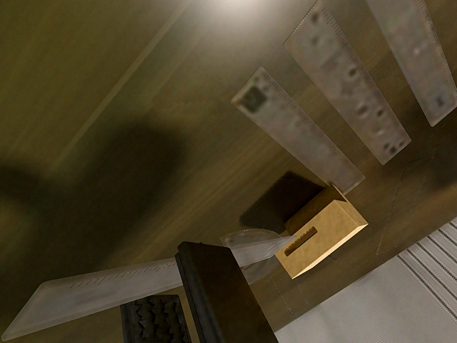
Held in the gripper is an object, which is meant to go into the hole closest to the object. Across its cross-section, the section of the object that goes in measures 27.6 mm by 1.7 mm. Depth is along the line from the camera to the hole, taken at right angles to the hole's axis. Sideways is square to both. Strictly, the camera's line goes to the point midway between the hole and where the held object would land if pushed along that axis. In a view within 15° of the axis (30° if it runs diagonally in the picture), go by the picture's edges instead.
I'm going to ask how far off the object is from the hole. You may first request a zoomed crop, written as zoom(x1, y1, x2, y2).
zoom(210, 190, 330, 310)
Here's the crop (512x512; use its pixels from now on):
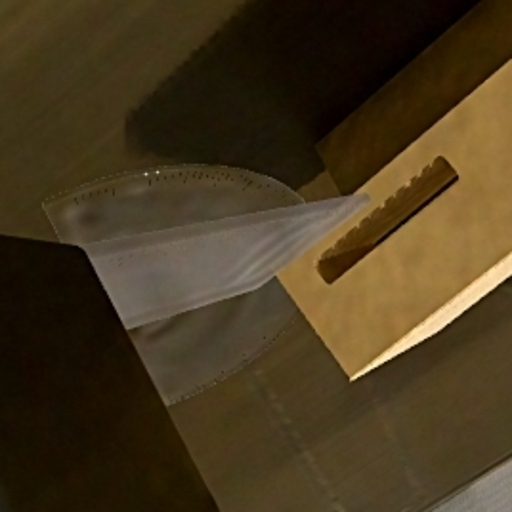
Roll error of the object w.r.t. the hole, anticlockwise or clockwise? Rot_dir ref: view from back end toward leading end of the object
Clockwise
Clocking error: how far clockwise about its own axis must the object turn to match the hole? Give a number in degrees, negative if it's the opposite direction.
-2.6
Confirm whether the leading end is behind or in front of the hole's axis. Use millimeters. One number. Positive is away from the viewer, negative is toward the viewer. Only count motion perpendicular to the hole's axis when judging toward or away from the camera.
+11.4
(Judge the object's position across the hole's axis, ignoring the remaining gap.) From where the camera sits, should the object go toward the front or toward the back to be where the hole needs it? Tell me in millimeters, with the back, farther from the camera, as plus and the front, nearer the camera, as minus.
-11.4 mm
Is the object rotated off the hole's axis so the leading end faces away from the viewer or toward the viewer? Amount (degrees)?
Toward, 0.9°
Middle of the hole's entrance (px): (383, 221)
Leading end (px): (311, 241)
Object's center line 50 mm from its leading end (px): (164, 279)
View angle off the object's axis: 24.1°
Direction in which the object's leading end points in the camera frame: [0.57, 0.13, 0.81]
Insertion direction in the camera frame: [0.55, 0.13, 0.82]
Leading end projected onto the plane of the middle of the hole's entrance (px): (323, 238)
